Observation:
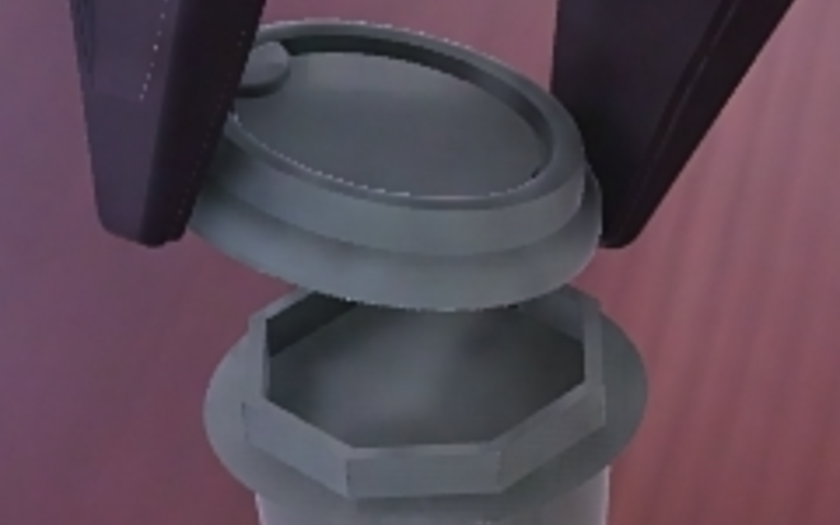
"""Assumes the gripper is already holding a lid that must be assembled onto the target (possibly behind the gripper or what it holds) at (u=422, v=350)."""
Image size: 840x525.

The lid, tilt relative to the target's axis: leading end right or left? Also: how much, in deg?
Left, 14.8°

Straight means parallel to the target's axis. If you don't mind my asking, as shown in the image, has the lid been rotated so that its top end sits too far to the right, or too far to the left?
Its top end sits 14.8° too far to the right.

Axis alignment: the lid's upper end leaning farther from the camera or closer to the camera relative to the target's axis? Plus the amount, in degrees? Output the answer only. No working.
Farther, 4.3°

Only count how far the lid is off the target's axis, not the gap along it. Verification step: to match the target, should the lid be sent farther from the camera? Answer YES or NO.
NO

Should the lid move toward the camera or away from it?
toward
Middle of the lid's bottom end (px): [373, 191]
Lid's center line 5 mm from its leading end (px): [385, 135]
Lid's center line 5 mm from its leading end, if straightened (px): [368, 137]
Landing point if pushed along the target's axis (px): [385, 338]
